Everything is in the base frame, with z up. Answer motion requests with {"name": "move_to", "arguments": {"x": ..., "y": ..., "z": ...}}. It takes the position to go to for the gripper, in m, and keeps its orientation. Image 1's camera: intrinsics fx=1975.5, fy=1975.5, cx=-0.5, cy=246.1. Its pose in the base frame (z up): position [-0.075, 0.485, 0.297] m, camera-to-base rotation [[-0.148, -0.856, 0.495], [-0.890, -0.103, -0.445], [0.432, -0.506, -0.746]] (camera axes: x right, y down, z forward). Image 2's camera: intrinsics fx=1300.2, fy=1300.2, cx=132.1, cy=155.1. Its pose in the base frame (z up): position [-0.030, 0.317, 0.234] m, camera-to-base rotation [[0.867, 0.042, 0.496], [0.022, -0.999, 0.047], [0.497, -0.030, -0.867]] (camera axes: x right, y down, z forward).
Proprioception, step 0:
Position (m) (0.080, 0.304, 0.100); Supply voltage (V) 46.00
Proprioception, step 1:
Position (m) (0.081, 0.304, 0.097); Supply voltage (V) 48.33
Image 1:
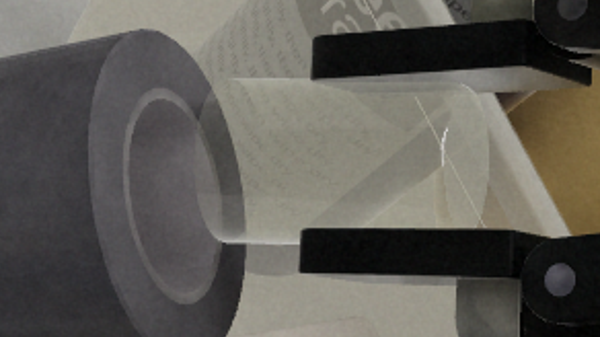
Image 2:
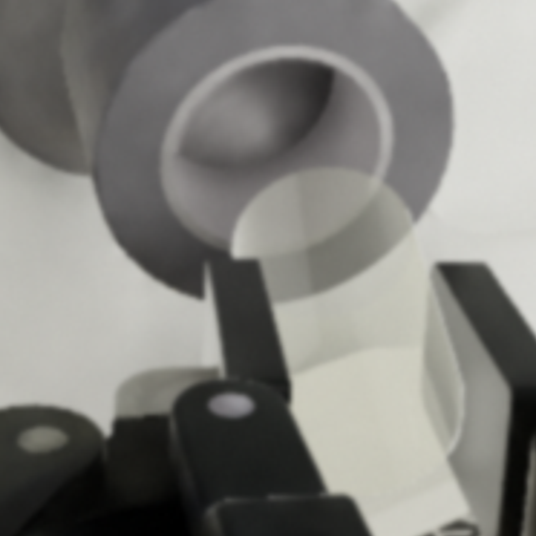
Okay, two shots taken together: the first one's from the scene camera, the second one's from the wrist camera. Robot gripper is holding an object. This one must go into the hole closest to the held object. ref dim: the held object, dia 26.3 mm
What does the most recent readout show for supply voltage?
48.33 V
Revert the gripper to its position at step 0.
{"name": "move_to", "arguments": {"x": 0.080, "y": 0.304, "z": 0.100}}
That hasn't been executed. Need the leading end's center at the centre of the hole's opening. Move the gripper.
{"name": "move_to", "arguments": {"x": 0.072, "y": 0.317, "z": 0.098}}
